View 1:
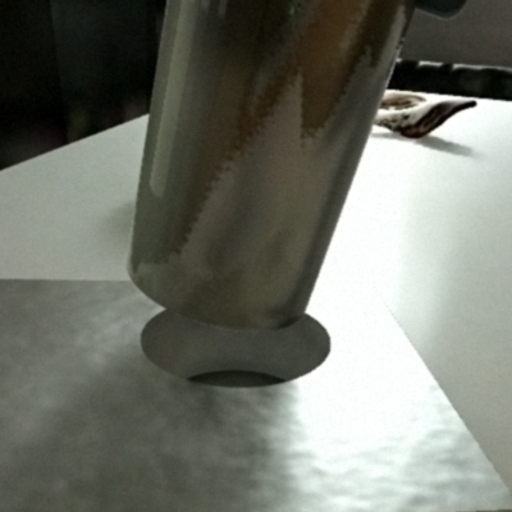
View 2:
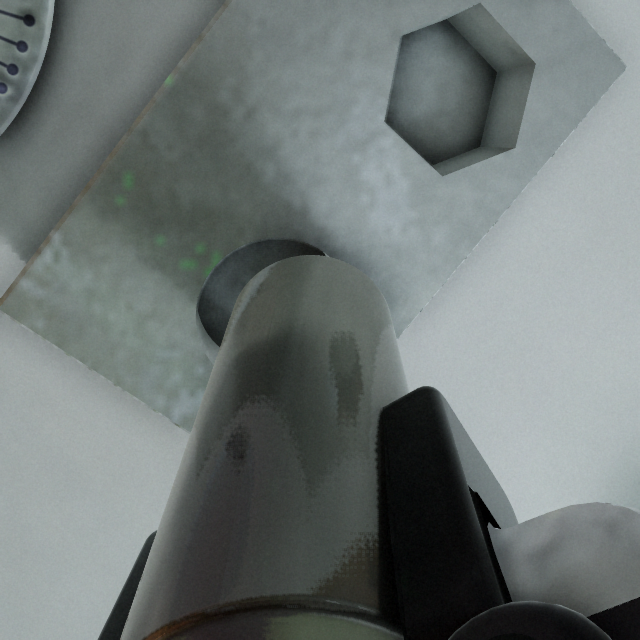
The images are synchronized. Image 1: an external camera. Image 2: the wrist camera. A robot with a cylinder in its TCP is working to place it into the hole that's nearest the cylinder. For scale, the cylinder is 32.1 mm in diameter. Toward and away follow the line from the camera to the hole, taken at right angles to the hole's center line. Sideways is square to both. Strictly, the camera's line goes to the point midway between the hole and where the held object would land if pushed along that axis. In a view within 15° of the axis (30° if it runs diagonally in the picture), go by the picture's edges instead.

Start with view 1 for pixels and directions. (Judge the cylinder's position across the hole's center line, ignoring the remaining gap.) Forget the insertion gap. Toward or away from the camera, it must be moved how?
Toward the camera
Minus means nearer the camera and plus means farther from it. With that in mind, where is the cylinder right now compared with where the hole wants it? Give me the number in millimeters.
+5.1 mm
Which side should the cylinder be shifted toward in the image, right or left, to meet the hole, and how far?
Right, 3.4 mm
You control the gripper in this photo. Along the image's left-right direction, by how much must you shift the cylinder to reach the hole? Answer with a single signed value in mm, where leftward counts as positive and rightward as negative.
-3.4 mm
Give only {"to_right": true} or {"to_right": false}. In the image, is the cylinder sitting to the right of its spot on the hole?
{"to_right": false}
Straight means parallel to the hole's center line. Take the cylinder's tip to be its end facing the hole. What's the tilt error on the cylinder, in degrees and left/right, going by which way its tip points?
13° left
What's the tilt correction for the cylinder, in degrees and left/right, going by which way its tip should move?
13° right
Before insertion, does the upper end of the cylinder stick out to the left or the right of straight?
right
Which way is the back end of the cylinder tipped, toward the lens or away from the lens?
Toward the lens
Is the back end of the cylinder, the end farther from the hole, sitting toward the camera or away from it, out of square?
Toward the camera
